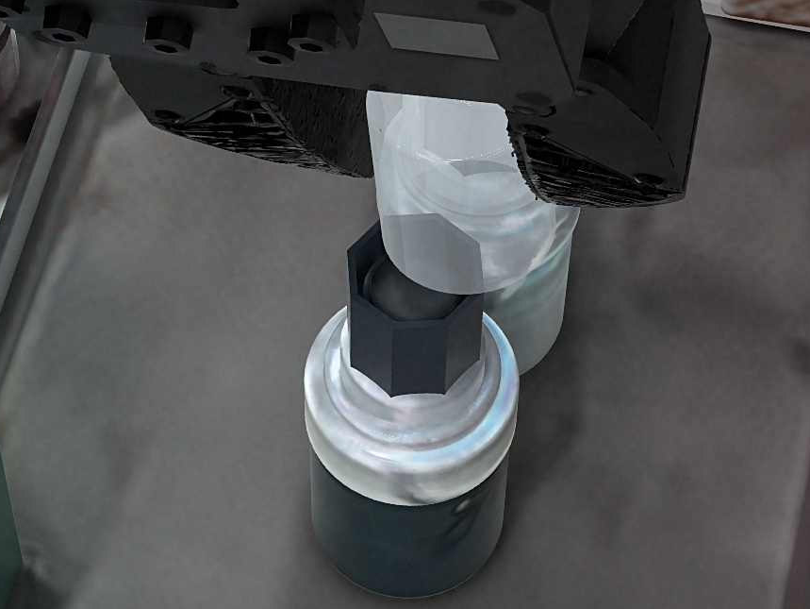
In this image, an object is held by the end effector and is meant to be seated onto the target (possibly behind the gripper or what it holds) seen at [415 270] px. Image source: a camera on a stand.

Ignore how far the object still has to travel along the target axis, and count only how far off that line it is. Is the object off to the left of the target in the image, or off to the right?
It's off to the right.
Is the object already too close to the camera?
No
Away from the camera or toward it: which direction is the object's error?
Away from the camera.
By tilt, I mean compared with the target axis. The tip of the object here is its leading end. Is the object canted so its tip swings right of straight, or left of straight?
Right
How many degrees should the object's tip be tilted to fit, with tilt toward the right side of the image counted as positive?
-5°
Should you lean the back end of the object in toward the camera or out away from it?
toward
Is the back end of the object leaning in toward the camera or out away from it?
away
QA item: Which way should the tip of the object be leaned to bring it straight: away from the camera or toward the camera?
The tip should be leaned 6° away from the camera.
